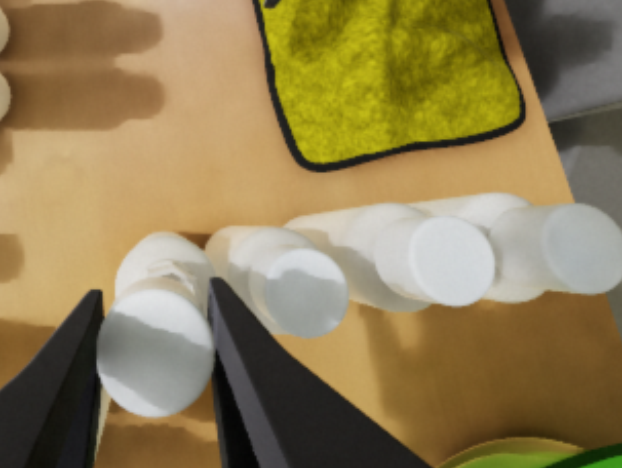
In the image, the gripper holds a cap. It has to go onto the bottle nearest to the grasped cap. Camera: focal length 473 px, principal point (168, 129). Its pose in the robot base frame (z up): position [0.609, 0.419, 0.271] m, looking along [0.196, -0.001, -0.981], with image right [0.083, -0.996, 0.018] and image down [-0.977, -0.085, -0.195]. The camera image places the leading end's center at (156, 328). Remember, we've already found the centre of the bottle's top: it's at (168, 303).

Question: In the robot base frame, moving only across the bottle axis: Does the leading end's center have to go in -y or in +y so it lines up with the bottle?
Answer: -y
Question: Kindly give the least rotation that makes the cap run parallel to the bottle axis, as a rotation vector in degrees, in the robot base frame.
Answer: [0, 0, 0]
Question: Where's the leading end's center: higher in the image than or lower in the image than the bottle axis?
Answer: Lower
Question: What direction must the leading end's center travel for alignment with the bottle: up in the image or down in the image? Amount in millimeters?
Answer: Up, 3.3 mm
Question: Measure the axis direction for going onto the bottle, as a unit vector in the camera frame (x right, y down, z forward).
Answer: [-0.02, 0.20, 0.98]
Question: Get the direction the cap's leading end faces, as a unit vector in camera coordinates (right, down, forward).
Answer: [-0.01, 0.20, 0.98]
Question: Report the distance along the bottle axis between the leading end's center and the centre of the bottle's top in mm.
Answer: Can't tell exactly when looking along the axis: probably 11 to 26 mm. A look from the side would settle it.
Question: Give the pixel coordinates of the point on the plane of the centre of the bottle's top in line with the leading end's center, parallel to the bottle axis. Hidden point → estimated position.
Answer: (157, 315)
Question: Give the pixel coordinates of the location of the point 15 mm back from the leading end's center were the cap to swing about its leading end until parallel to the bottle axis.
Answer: (156, 343)
